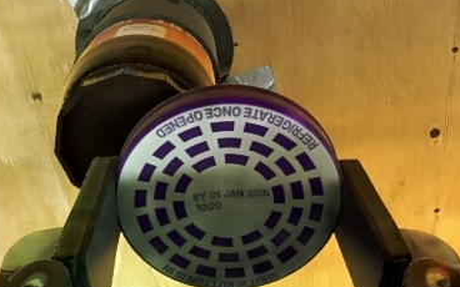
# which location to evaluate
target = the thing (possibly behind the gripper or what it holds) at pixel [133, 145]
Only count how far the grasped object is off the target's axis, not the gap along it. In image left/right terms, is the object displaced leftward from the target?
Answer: No
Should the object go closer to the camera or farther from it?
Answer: Farther
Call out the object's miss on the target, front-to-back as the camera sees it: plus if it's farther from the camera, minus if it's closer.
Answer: -9 mm
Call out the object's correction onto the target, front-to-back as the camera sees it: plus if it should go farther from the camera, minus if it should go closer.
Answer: +9 mm
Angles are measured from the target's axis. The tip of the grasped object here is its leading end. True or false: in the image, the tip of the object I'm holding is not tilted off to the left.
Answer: True
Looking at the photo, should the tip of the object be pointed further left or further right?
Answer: It should be pointed further left.
